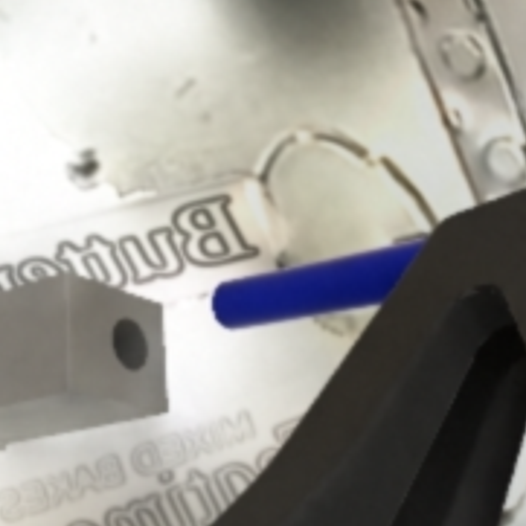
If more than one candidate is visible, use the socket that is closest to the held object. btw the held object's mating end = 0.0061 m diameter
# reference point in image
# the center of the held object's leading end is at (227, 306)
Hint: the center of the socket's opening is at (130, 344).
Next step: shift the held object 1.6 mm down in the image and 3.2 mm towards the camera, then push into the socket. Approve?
No. That move goes the wrong way. Tilt the held object's rear end 3° up in the image and 9° away from the camera, pivoting on its leading end. Move the held object 1.6 mm down in the image and 3.2 mm away from the camera. Then guide it straight in.
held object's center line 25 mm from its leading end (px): (394, 273)
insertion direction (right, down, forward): [-0.90, 0.28, 0.32]
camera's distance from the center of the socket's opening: 14.7 cm
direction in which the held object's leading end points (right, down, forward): [-0.85, 0.23, 0.48]
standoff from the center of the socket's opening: 19.1 mm
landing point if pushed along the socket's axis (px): (112, 336)
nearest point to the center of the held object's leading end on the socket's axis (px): (245, 315)
